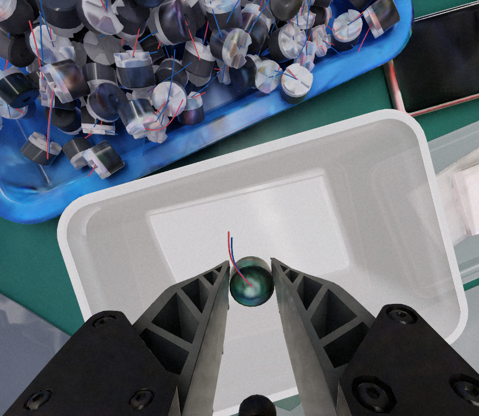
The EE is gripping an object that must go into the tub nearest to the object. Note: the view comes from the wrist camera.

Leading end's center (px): (250, 274)
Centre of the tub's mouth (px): (267, 269)
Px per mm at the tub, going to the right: 2.0
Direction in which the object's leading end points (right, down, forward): [-0.04, -0.21, 0.98]
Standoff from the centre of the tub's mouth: 10.0 mm
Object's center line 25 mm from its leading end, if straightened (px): (254, 294)
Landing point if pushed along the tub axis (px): (249, 269)
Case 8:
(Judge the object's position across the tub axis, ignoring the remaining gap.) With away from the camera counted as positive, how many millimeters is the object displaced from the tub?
-3.1 mm
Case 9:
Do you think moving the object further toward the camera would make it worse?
Yes
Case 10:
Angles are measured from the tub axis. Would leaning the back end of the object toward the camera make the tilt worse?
No
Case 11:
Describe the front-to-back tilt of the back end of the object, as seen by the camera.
Leaning away from the camera
